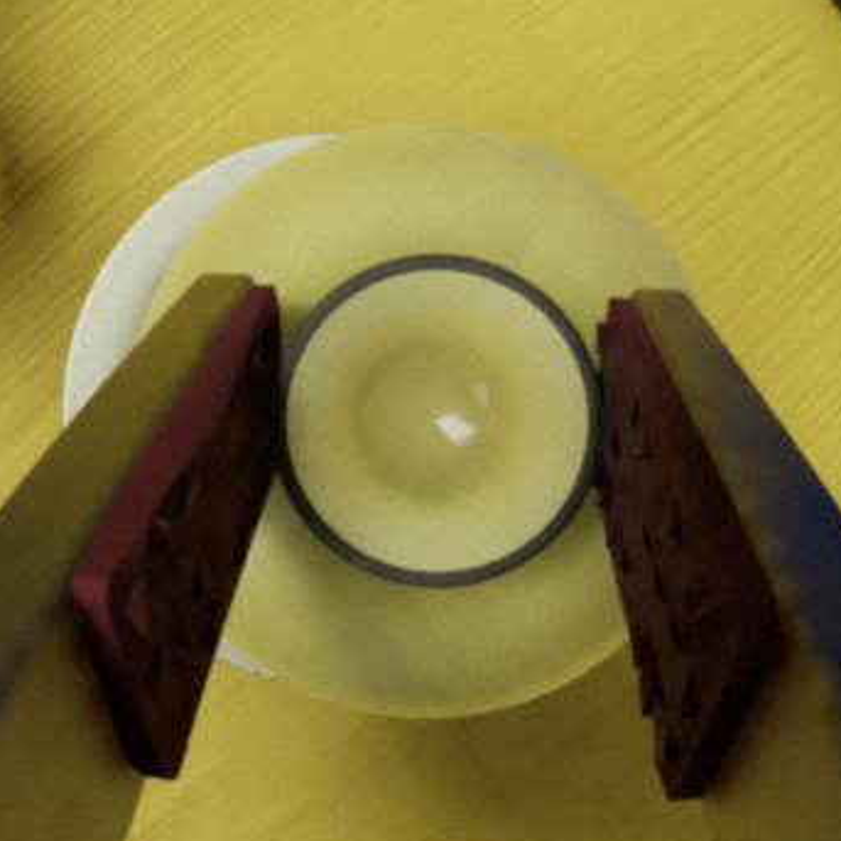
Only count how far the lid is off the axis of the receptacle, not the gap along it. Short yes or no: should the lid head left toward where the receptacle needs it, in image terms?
Yes

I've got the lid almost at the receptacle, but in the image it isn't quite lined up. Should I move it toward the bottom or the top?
top

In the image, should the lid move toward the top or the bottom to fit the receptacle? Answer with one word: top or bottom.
top

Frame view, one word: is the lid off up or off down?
down
